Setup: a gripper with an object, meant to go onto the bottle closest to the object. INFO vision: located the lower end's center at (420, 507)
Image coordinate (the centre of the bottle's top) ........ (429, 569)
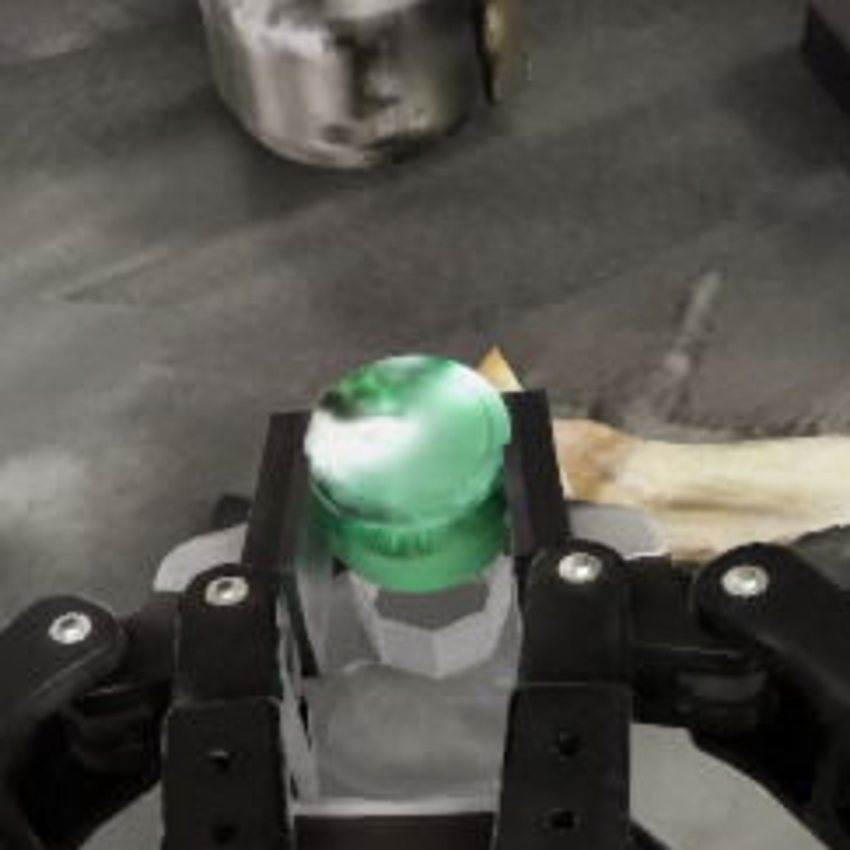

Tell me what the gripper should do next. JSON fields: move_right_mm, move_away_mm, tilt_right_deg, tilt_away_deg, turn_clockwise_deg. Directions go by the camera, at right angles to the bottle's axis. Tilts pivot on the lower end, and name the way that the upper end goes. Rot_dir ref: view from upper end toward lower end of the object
{"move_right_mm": 0.3, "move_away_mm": -6.0, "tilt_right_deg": 3, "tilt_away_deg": -1, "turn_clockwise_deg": 0}
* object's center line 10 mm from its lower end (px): (413, 472)
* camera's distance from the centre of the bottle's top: 18.7 cm
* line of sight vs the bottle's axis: 28°
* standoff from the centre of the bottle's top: 9.9 mm
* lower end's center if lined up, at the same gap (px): (426, 540)
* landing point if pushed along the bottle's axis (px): (424, 538)
